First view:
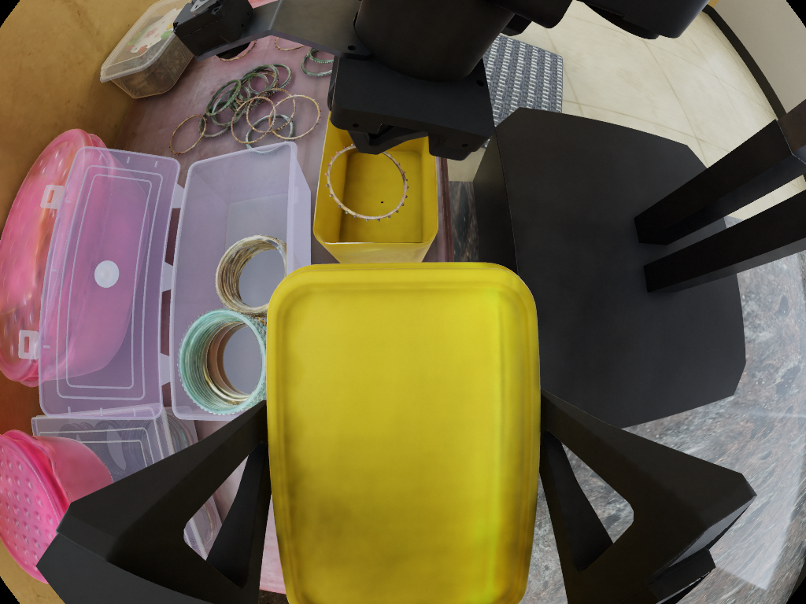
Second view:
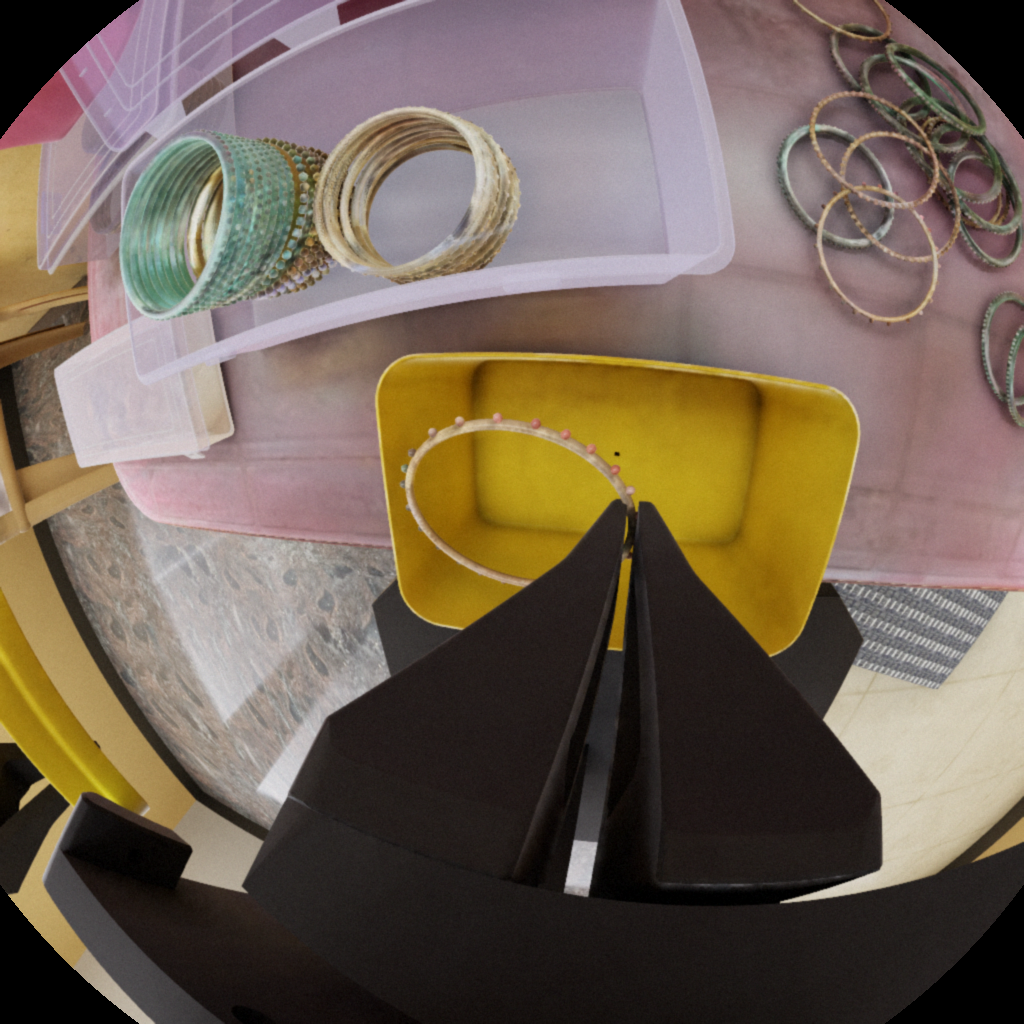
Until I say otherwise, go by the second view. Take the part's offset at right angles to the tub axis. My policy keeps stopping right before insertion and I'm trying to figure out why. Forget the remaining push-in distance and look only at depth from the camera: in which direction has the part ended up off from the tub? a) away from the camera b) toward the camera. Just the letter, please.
b
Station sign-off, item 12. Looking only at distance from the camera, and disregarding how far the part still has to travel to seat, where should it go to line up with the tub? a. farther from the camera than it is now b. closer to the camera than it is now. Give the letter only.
a
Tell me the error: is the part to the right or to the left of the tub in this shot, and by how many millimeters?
To the left, 22.8 millimeters
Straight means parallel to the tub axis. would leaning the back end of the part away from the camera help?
no
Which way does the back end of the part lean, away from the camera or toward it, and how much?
Away from the camera, 24 degrees.
